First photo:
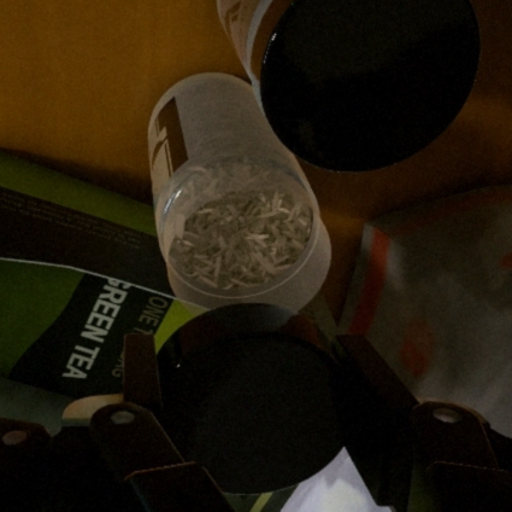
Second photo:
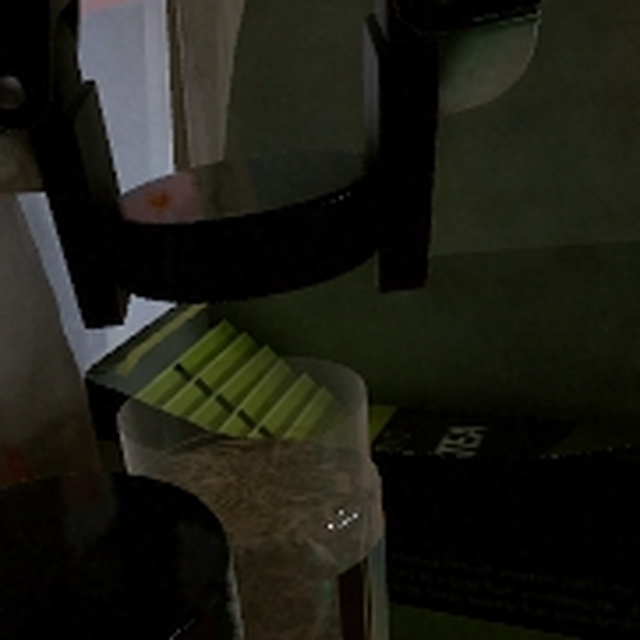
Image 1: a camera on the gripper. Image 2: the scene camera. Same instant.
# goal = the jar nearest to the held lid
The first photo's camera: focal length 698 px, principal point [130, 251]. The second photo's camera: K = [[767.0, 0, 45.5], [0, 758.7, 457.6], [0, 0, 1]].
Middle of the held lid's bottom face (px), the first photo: [244, 384]
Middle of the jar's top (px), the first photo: [239, 233]
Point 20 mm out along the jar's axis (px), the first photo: [252, 275]
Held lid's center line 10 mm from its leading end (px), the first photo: [251, 412]
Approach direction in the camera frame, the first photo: [-0.01, -0.51, 0.86]
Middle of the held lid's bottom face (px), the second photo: [242, 256]
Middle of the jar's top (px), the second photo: [246, 476]
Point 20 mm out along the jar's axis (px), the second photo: [232, 369]
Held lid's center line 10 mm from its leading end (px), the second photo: [237, 199]
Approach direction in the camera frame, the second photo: [0.22, 0.88, 0.42]
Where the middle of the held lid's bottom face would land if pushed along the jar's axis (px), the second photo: [260, 421]
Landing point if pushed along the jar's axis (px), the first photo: [226, 304]
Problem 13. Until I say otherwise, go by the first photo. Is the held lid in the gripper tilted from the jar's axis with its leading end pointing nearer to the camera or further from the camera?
Further
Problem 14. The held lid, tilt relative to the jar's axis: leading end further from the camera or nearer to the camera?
Further
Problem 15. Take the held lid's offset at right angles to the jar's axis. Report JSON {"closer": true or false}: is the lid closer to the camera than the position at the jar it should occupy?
{"closer": false}
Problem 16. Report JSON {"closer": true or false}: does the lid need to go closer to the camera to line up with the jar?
{"closer": true}
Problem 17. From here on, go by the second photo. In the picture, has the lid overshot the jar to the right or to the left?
It has overshot to the right.
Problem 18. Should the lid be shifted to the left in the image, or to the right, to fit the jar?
It should be shifted to the left.
